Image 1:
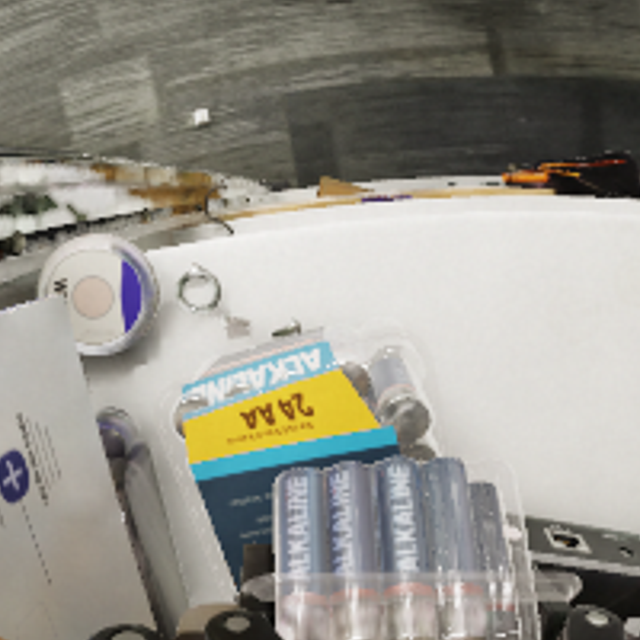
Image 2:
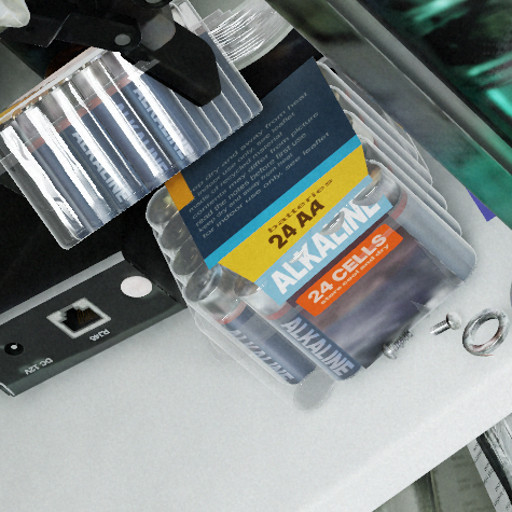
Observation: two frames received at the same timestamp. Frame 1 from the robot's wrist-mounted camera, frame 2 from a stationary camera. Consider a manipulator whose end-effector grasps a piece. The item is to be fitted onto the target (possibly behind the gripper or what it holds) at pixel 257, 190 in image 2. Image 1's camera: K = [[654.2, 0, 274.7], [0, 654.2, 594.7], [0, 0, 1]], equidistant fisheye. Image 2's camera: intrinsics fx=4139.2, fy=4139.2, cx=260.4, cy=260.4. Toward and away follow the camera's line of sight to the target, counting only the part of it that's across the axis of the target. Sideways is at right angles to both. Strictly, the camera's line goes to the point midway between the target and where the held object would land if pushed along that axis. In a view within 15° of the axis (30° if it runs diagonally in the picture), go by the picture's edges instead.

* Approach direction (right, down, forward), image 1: [0.06, -0.57, 0.82]
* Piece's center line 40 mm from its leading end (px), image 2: (88, 69)
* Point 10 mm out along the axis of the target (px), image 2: (236, 171)

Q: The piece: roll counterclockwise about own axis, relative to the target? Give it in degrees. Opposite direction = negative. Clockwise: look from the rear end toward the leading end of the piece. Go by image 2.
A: -16
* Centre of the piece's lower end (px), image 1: (382, 519)
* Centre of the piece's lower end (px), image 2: (166, 179)
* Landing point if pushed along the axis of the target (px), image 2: (215, 223)
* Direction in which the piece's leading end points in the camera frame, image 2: [0.58, 0.82, 0.04]
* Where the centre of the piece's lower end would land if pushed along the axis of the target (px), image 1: (375, 480)

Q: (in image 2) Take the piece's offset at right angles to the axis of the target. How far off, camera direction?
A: 4.9 mm too far from the camera.

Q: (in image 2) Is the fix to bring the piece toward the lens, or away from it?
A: Toward the lens, 4.9 mm.
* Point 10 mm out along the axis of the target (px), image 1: (319, 503)
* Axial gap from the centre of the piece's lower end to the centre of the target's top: 23.9 mm
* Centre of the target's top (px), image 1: (320, 488)
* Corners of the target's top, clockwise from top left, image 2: (138, 203), (312, 51), (382, 175), (200, 334)

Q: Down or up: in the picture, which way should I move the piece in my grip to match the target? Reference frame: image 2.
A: up

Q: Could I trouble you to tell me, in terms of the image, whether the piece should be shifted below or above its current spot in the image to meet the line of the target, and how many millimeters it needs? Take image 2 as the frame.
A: Above, 15.7 mm

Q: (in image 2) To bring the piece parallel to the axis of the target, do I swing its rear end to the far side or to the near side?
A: Near side

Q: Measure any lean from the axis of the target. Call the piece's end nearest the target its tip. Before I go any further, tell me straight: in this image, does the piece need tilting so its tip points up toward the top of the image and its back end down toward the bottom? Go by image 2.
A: Yes

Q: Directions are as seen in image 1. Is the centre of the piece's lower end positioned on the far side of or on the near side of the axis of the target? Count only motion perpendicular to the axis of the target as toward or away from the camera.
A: Near side

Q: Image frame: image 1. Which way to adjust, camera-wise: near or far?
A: Far.
